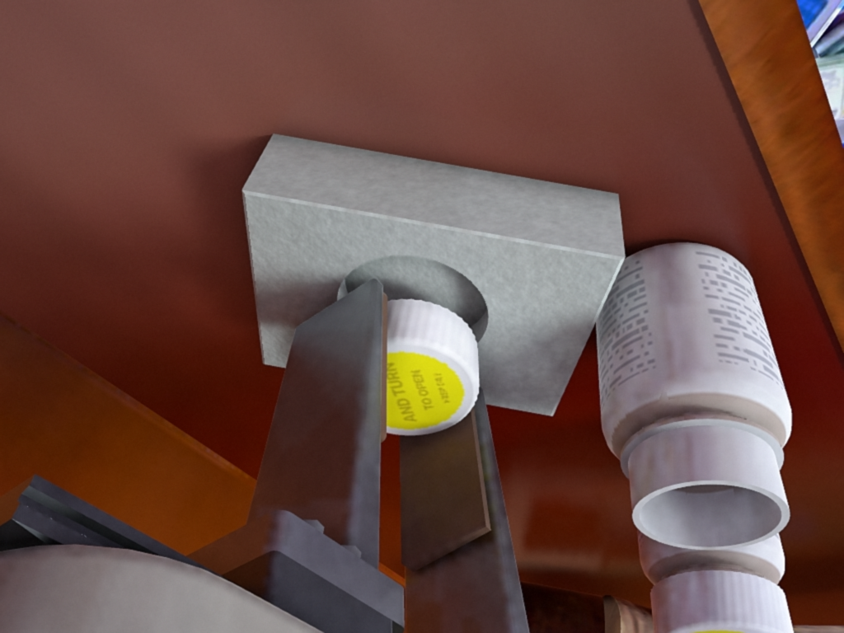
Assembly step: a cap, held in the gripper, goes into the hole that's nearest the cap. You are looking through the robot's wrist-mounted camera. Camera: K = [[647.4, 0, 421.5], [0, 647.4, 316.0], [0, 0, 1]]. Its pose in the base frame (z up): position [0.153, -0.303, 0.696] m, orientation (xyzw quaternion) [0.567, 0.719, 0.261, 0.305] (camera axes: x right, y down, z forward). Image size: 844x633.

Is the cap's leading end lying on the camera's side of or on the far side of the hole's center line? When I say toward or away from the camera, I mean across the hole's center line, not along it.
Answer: far side
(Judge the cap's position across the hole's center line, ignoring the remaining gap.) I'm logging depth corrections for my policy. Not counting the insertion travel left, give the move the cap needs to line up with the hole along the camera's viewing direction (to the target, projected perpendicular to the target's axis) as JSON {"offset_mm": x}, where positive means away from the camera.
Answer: {"offset_mm": -11.7}
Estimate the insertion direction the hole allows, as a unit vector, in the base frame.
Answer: [0.00, 0.00, -1.00]
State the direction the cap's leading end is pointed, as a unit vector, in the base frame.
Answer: [0.10, -0.09, -0.99]
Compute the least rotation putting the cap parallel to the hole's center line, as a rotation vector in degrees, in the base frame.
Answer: [5, 6, 0]
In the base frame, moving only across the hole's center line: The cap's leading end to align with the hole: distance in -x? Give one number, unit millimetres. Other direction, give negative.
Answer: 11.7
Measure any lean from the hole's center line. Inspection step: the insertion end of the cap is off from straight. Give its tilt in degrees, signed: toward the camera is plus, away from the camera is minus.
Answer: -5°
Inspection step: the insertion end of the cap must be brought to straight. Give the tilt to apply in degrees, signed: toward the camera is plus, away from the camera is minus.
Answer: 5°
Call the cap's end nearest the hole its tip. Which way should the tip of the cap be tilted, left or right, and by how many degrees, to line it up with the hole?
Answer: Right, 5 degrees
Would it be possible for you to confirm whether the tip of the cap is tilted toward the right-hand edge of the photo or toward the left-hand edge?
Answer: It is tilted toward the left-hand edge.
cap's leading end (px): (408, 351)
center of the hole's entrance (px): (412, 313)
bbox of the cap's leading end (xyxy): [339, 298, 477, 396]
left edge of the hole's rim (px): (337, 297)
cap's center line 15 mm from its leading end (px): (405, 393)
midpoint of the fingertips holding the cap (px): (393, 361)
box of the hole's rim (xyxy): [337, 255, 488, 362]
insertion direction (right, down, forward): [0.14, -0.72, 0.68]
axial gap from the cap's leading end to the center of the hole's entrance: 3.2 mm
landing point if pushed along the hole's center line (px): (410, 342)
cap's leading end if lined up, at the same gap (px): (410, 321)
